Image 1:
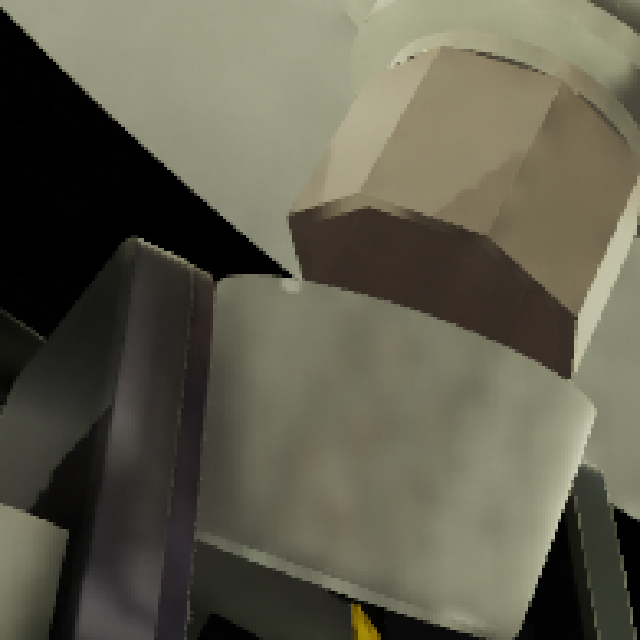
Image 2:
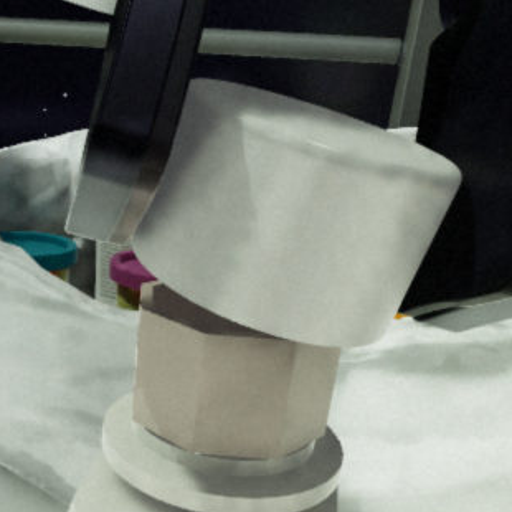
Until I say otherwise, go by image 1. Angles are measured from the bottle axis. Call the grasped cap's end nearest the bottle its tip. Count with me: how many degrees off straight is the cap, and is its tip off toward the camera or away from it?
12 degrees, toward the camera.
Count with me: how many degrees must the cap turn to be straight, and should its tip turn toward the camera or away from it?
12 degrees, away from the camera.
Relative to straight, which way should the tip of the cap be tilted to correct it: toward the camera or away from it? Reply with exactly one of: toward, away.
away
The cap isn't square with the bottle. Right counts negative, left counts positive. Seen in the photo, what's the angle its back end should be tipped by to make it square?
7°
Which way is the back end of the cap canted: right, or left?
It's canted right.
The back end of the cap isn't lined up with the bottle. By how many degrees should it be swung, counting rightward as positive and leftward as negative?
-7°
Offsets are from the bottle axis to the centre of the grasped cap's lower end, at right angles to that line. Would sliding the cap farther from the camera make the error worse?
Yes
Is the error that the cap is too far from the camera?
Yes
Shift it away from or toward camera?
Toward
